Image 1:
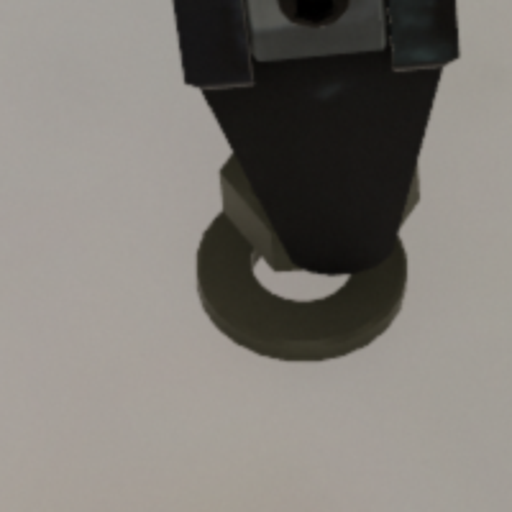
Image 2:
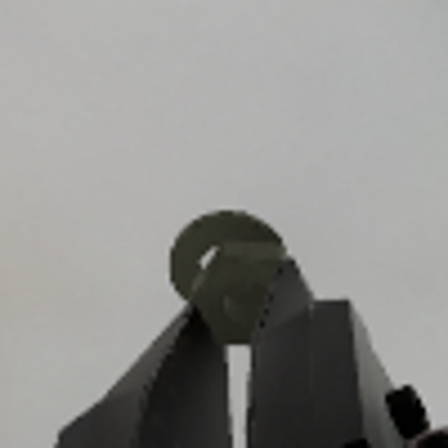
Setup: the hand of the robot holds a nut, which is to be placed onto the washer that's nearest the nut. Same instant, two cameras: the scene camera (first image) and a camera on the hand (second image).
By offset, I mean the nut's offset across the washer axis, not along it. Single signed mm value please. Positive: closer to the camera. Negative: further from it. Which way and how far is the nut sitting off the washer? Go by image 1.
-3

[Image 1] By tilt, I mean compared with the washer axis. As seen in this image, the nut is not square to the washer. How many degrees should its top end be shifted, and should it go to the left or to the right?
5 degrees, to the right

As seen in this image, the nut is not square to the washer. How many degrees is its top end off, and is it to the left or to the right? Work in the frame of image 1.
5 degrees, to the left

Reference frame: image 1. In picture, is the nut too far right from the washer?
Yes

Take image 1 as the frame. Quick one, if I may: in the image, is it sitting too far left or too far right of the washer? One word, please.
right

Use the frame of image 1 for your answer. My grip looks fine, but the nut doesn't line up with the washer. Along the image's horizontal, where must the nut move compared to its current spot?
To the left of it.

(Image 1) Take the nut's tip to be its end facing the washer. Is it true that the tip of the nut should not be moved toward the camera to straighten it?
Yes

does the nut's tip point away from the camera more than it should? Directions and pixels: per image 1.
no
